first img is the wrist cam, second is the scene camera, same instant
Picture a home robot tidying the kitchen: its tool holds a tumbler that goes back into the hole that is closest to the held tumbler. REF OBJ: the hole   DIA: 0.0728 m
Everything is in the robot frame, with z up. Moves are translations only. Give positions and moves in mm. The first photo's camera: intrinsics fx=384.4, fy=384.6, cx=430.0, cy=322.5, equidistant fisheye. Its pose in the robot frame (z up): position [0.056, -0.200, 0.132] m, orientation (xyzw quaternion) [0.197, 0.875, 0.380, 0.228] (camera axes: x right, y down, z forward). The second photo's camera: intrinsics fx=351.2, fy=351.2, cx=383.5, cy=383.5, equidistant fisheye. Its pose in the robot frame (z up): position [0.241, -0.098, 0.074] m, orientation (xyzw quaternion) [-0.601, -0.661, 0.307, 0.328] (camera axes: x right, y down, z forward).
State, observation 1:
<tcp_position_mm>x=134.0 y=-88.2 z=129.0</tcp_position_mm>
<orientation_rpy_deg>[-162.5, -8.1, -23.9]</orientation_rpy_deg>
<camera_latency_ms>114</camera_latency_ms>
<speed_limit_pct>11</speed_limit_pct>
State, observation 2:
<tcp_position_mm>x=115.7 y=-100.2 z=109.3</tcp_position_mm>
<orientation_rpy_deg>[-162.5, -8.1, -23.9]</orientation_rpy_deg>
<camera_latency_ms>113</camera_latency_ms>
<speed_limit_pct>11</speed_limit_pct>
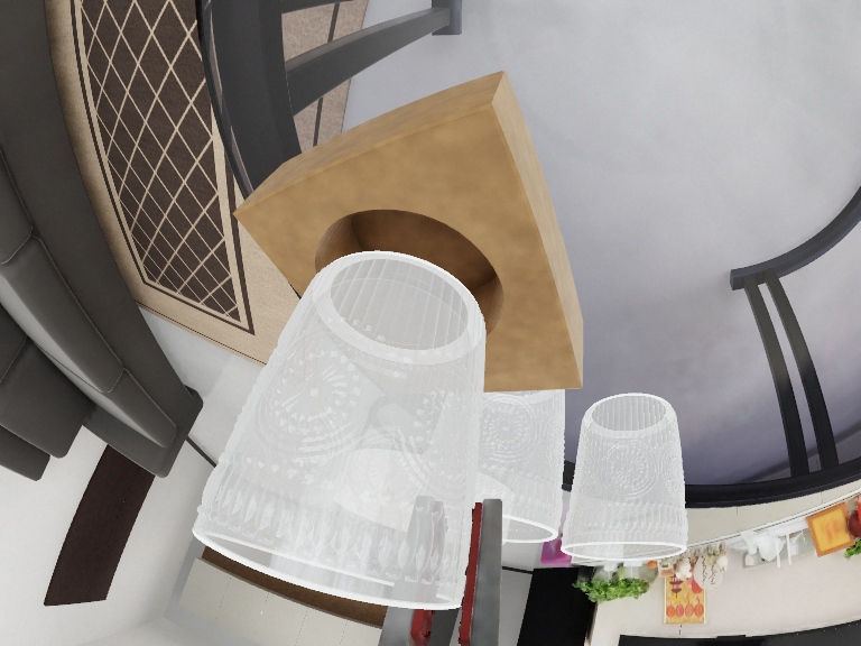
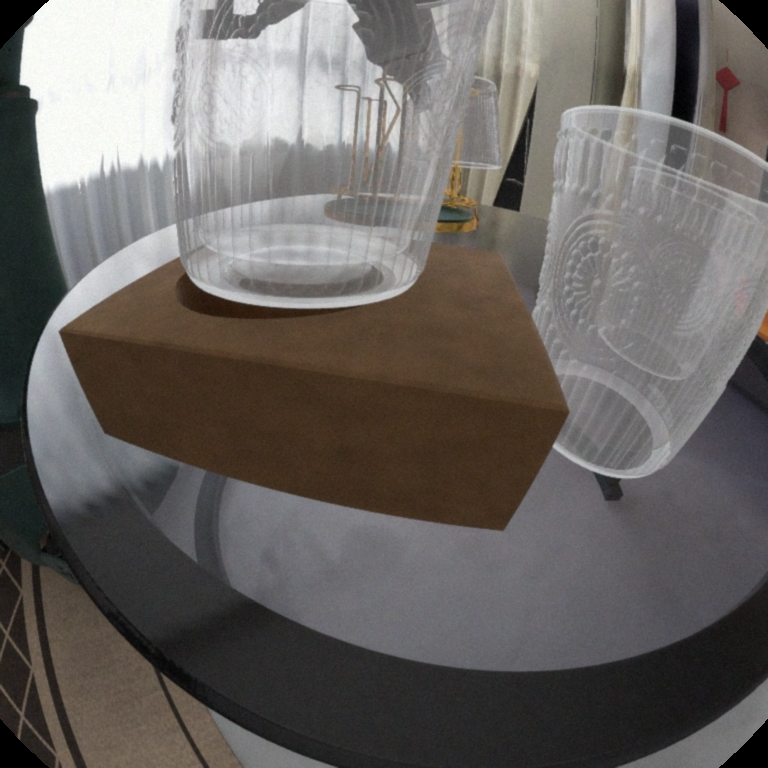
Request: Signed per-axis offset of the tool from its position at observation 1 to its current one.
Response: x=-18.3 y=-12.0 z=-19.7
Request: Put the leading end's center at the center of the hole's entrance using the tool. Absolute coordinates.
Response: x=109.0 y=-106.0 z=107.2
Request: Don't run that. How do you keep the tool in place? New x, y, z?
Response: x=115.7 y=-100.2 z=109.3
